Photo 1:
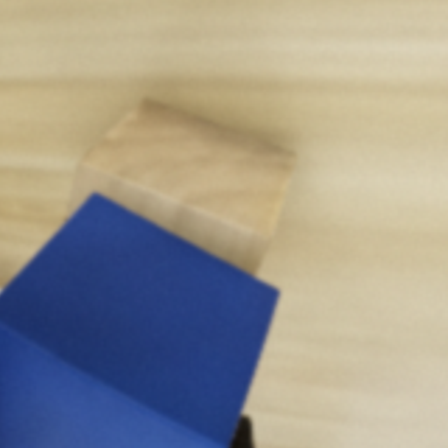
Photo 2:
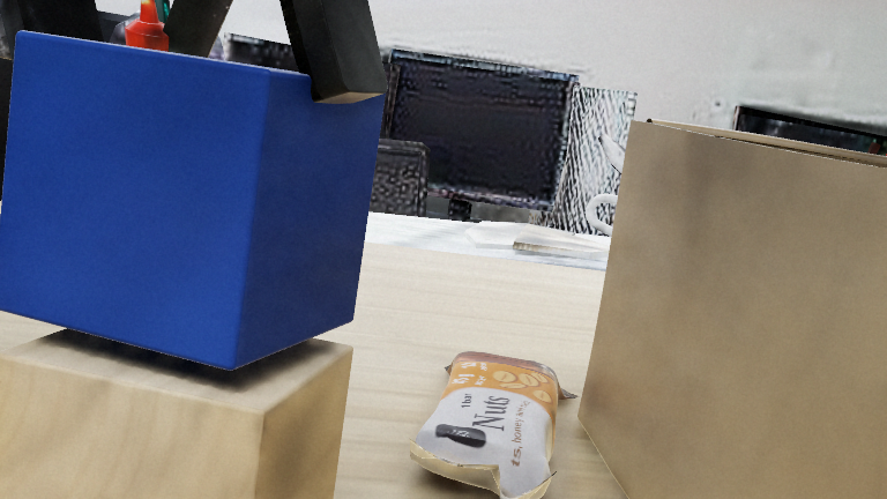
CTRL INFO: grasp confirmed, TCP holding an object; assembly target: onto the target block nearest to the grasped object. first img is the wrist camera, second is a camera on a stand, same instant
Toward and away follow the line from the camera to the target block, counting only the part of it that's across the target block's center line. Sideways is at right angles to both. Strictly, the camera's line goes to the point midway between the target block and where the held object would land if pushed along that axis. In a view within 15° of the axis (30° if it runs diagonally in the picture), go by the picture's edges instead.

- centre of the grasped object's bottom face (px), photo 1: x=150, y=309
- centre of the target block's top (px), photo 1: x=146, y=279
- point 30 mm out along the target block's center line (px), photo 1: x=101, y=351
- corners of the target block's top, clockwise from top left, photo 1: x=75, y=160, x=272, y=239, x=207, y=380, x=45, y=307
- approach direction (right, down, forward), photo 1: [0.41, -0.38, 0.83]
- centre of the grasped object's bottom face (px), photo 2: x=186, y=316
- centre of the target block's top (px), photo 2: x=191, y=348
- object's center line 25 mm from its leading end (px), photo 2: x=201, y=193
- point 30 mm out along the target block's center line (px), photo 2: x=208, y=196
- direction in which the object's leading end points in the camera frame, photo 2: [-0.15, 0.98, 0.15]
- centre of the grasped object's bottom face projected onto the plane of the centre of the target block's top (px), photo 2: x=184, y=338
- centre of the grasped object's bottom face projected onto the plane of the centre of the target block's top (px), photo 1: x=156, y=299

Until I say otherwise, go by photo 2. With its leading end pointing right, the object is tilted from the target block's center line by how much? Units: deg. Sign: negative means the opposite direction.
0

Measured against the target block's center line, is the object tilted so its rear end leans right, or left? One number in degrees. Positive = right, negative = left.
0

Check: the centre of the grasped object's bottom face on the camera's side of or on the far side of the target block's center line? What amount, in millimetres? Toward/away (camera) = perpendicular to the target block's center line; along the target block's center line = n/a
6.5 mm to the far side

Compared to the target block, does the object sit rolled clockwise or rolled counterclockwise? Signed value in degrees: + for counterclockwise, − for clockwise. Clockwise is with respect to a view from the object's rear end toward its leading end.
-7
